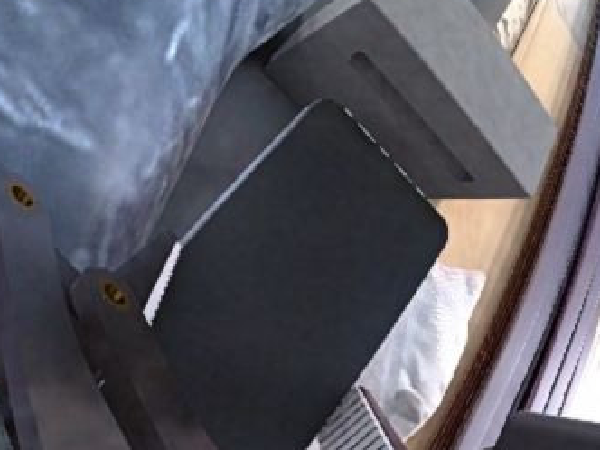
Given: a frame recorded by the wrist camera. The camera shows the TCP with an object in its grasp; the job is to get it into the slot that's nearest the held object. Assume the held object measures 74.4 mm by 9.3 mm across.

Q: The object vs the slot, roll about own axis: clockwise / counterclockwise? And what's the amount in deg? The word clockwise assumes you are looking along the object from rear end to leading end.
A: 7 degrees counterclockwise
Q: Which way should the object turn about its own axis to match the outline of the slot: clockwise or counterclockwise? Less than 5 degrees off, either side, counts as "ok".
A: Clockwise
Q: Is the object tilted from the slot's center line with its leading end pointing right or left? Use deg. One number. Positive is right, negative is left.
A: 5
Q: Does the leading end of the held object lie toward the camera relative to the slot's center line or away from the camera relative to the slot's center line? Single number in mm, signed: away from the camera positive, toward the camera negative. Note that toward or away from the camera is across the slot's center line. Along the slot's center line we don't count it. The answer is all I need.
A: -4.3
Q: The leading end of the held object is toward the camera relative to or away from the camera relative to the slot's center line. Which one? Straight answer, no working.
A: Toward
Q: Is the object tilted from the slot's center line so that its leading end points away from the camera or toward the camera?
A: Away
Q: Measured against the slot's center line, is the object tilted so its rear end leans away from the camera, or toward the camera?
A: Toward
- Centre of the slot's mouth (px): (415, 123)
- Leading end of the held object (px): (391, 165)
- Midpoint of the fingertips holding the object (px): (250, 336)
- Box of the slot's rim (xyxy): [344, 50, 476, 182]
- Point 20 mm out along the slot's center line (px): (391, 160)
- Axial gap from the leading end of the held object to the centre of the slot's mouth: 24.0 mm
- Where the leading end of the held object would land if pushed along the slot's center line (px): (419, 119)
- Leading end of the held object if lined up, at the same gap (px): (386, 168)
